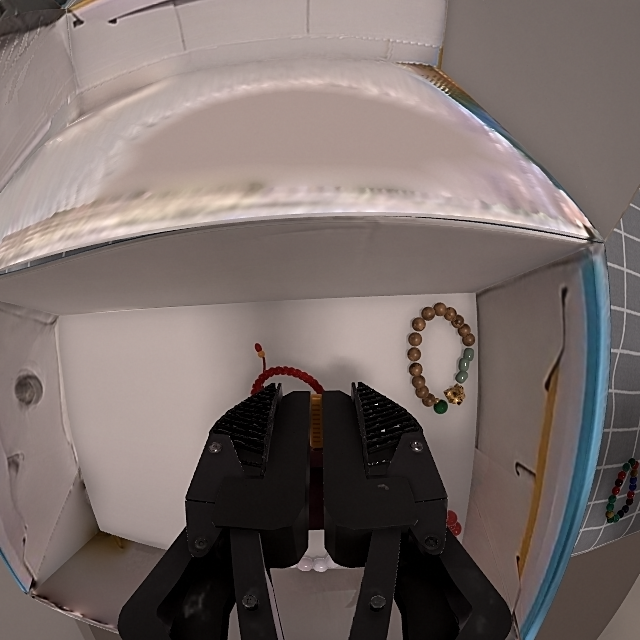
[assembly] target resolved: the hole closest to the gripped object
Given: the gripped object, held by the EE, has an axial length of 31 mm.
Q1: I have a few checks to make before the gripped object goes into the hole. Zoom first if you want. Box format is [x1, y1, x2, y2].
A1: [270, 380, 370, 480]
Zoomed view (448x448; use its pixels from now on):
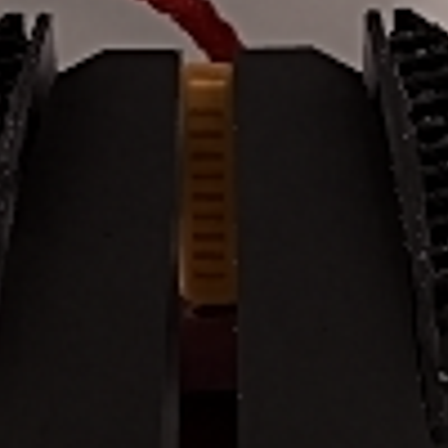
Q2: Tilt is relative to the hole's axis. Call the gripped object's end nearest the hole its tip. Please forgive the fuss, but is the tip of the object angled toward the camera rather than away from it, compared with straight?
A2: No
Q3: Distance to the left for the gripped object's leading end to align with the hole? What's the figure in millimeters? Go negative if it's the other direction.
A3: -1.6
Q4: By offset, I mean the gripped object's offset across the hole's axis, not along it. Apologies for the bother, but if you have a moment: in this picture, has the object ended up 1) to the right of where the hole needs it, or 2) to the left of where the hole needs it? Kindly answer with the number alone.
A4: 2
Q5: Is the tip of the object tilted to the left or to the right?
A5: The tip is tilted to the left.
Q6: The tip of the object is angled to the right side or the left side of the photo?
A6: It is angled to the left side.
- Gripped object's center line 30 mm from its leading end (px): [206, 68]
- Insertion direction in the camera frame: [0.10, 0.99, -0.06]
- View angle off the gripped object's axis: 58°
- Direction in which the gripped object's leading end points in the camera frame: [0.02, 0.99, 0.15]
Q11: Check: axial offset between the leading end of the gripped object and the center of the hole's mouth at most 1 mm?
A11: Yes
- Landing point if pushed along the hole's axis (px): [212, 305]
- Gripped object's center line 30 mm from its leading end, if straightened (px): [185, 54]
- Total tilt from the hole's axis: 13°
